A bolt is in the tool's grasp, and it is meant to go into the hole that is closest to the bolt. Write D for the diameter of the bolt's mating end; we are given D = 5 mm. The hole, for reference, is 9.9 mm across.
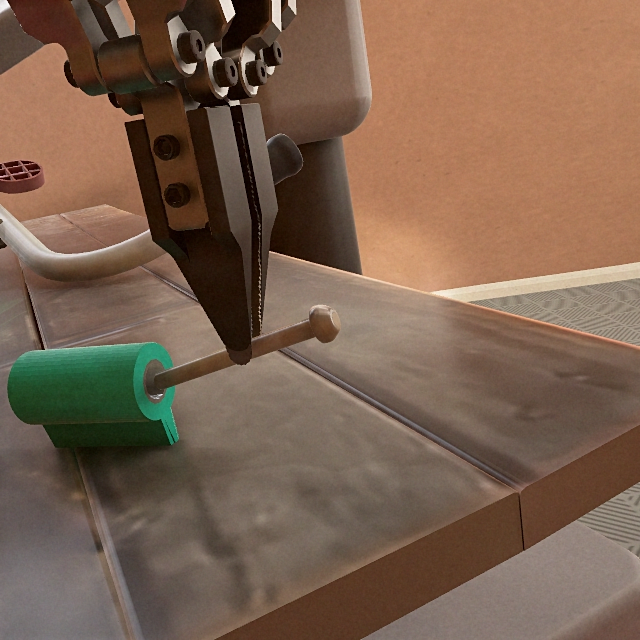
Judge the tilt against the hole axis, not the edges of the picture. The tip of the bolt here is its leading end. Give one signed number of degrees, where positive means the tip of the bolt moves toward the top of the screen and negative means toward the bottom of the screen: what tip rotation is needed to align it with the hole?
13
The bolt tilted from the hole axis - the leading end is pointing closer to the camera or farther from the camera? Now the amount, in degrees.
7 degrees farther
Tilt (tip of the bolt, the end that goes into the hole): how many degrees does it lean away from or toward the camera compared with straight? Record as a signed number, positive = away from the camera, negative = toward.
7°
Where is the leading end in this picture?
[159, 381]
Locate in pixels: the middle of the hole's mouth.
[155, 381]
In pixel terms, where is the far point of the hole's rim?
[165, 380]
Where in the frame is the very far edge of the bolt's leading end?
[164, 380]
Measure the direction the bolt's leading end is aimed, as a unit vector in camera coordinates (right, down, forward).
[-0.87, 0.31, 0.38]
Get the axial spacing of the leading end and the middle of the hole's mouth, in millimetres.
1.3
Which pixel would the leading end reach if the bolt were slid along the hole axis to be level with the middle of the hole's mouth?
[155, 381]
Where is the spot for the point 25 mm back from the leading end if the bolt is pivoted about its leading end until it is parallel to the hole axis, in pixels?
[243, 377]
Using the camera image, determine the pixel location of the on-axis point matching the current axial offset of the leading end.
[159, 381]
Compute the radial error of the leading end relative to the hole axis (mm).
0.3
